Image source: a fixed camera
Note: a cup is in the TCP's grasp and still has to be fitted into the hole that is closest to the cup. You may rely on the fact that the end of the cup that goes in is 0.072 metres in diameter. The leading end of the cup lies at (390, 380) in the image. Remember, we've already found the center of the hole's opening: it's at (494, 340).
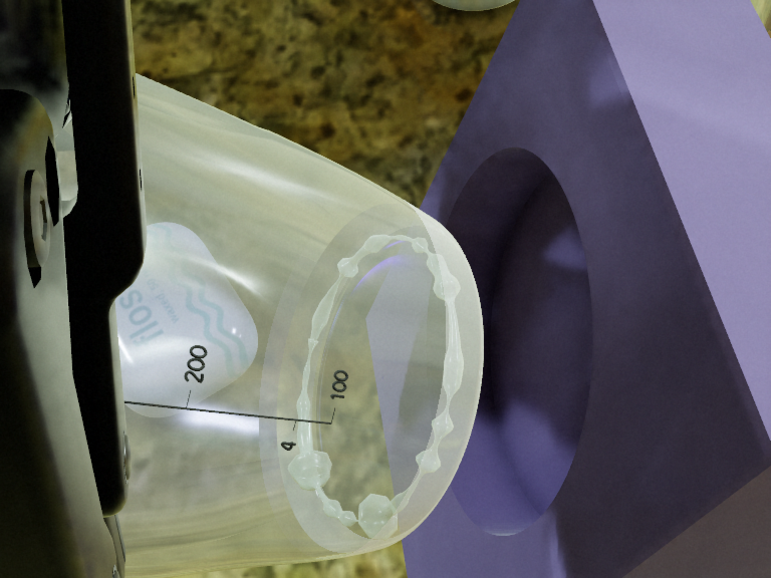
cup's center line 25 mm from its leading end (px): (278, 360)
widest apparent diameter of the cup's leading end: 325 px
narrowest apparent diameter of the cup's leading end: 171 px
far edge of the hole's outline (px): (425, 341)
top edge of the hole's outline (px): (497, 150)
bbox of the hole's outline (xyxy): [426, 147, 592, 534]
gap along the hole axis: 16 mm
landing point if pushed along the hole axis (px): (464, 381)
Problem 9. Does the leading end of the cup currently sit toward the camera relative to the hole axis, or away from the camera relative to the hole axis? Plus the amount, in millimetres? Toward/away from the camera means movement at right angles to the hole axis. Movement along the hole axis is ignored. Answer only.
14 mm away
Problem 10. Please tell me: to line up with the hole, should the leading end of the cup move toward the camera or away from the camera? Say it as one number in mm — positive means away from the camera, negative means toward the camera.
-14
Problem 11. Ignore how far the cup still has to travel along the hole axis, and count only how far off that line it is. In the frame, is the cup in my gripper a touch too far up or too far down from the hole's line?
down
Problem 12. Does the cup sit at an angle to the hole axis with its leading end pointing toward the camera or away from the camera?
away
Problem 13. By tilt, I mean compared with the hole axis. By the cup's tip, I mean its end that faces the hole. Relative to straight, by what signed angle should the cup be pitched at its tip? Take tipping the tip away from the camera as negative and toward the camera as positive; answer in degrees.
+13°
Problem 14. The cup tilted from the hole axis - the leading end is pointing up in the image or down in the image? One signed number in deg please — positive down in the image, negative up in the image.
+8
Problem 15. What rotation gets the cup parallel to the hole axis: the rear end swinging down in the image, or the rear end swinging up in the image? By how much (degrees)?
8 degrees down
